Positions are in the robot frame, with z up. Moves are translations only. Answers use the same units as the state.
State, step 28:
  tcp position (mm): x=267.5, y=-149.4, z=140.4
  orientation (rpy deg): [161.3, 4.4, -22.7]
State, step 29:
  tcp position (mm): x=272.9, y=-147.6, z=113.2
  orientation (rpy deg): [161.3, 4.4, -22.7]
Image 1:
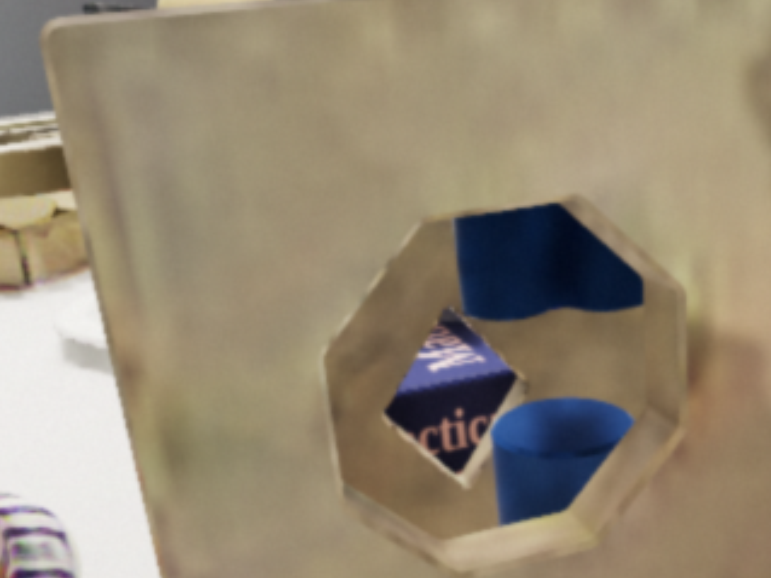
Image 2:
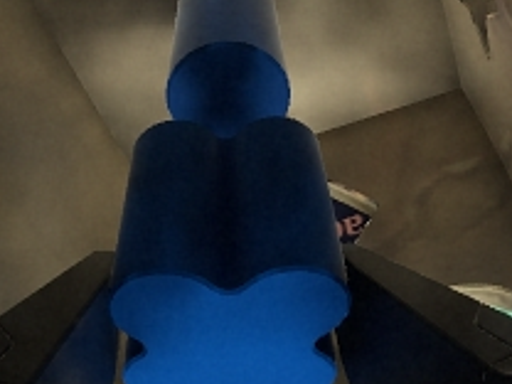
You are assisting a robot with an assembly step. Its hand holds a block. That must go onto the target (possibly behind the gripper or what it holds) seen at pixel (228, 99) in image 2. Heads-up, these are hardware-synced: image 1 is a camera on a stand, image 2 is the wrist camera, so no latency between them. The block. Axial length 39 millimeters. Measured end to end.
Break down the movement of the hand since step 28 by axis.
x=5.4, y=1.8, z=-27.2
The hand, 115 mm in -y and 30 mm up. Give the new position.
x=272.9, y=-262.6, z=143.2
